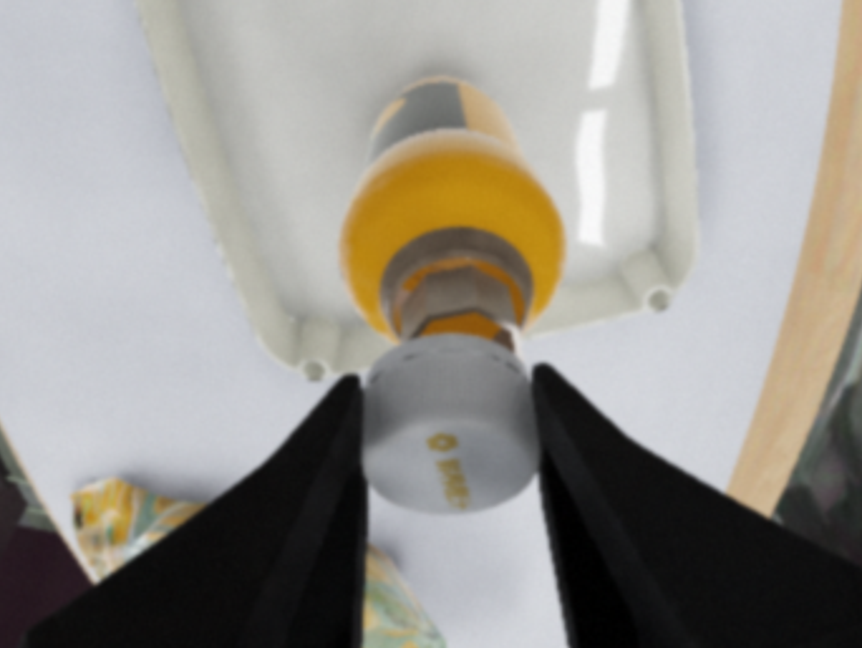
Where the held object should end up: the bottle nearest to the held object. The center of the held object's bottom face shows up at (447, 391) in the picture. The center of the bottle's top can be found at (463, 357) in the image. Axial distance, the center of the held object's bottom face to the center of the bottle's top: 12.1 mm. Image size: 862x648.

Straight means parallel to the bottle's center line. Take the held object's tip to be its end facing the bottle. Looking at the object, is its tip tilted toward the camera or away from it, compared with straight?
toward
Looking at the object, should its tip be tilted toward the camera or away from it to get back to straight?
away
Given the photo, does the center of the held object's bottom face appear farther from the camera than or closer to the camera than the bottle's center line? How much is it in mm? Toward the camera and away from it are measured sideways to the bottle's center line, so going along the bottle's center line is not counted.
1.9 mm closer
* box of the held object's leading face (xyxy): [363, 332, 530, 439]
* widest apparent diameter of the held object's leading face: 166 px
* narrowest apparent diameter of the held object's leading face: 107 px
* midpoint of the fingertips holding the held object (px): (447, 396)
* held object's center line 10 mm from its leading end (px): (449, 432)
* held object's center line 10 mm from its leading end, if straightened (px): (449, 428)
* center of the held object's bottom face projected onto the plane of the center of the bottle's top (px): (444, 352)
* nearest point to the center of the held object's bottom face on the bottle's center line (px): (467, 396)
